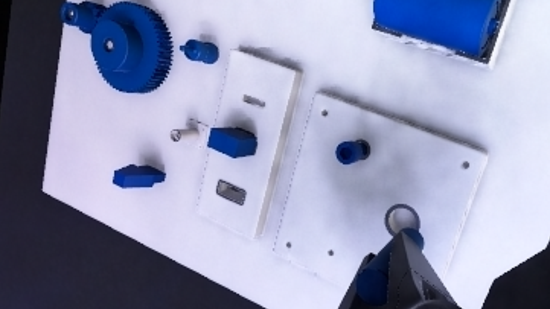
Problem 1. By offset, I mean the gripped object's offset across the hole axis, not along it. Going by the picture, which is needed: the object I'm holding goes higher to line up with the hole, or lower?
higher

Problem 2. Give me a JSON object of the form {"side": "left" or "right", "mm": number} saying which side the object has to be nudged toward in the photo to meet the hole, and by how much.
{"side": "left", "mm": 11}

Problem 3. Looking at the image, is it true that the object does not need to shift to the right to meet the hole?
Yes
